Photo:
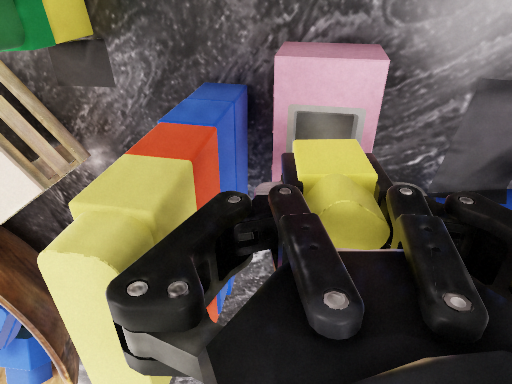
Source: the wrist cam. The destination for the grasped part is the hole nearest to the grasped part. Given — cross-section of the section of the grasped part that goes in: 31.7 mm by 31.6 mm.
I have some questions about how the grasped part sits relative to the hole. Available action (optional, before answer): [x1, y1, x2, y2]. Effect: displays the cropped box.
[220, 80, 410, 270]
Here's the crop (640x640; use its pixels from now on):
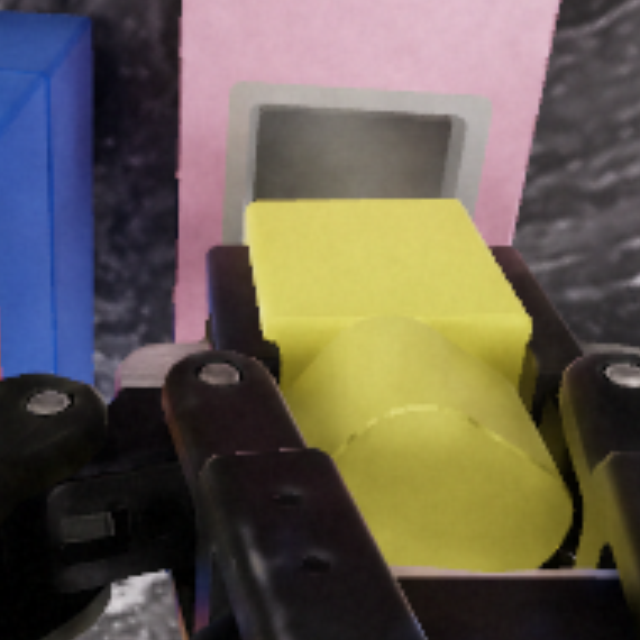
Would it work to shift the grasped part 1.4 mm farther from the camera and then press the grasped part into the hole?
Not yet. That move goes the wrong way. Tilt the grasped part's rear end 9 degrees left, pivoting on its leading end. Move the grasped part 1.4 mm closer to the camera. Then guide it straight in.
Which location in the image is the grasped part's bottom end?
(346, 296)
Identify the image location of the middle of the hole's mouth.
(346, 208)
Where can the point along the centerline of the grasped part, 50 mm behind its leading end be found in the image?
(406, 489)
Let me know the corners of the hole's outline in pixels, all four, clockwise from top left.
(250, 102), (468, 116), (436, 307), (238, 289)
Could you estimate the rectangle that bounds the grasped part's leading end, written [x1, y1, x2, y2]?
[240, 197, 463, 386]
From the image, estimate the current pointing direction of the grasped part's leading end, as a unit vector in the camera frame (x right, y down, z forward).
[0.03, -0.50, 0.86]
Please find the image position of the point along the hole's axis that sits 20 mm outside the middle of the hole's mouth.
(343, 259)
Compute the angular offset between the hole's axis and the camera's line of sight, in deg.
24 degrees
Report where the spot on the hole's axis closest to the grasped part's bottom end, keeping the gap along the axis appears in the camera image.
(341, 288)
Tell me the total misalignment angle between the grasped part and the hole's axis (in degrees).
9 degrees
